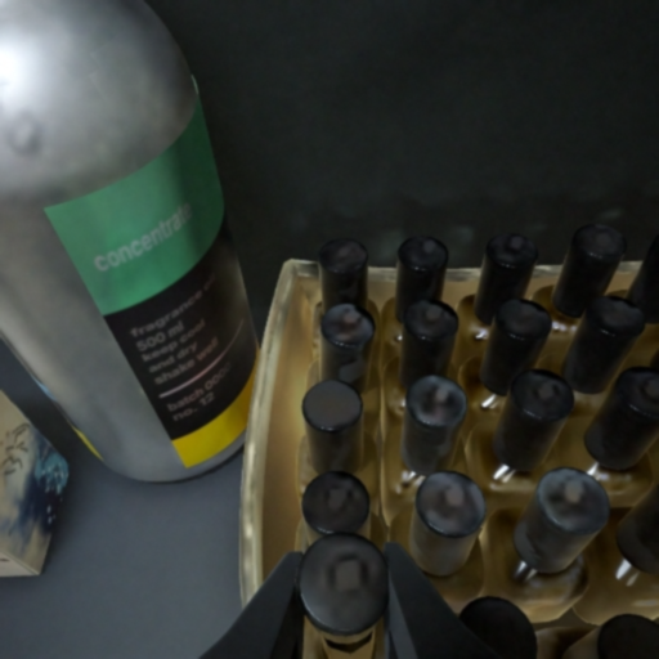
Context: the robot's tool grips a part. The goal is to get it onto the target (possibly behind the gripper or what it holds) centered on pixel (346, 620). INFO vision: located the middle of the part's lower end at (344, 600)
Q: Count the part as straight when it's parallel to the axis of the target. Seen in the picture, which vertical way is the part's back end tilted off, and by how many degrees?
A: Down, 8°

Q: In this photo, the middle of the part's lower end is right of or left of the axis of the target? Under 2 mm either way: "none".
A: none

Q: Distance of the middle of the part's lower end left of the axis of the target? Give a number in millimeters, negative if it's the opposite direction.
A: 0

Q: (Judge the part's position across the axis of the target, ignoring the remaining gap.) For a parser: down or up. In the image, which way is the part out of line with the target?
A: up

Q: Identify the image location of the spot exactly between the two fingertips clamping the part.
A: (342, 574)

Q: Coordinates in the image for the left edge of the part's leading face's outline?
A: (305, 600)

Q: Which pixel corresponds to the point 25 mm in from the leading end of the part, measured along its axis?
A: (343, 584)

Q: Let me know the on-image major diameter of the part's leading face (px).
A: 85 px

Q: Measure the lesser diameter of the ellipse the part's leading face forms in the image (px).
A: 77 px

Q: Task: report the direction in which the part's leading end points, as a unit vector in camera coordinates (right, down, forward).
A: [0.03, 0.51, 0.86]

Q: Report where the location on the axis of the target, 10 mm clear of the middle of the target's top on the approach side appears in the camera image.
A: (345, 608)

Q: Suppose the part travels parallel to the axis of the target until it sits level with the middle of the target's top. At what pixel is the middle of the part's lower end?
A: (344, 602)

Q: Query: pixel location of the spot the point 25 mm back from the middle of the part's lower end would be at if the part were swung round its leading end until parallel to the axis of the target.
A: (340, 562)

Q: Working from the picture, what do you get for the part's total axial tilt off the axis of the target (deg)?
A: 8°
